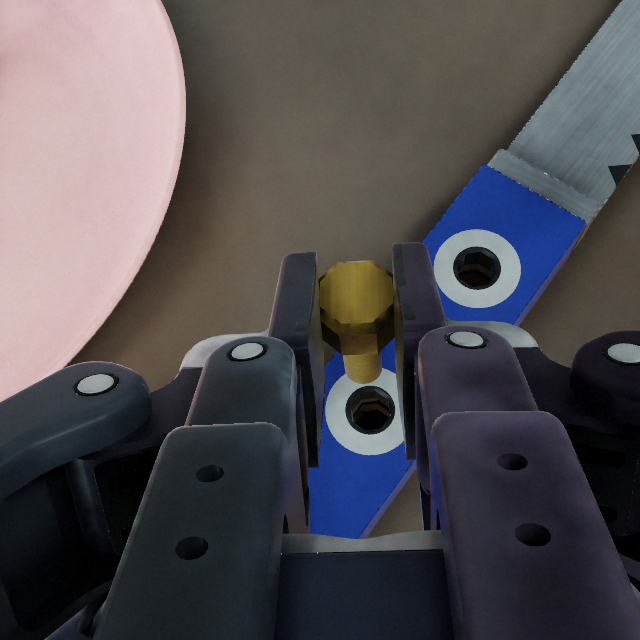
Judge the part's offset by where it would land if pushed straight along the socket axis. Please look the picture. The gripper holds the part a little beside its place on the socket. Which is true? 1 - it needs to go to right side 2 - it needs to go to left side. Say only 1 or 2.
1

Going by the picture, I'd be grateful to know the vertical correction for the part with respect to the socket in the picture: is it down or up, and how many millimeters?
Down, 5.1 mm

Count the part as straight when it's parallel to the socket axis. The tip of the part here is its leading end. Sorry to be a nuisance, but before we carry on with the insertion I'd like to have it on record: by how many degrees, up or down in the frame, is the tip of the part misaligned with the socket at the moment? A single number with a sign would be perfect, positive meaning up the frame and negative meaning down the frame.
-12°
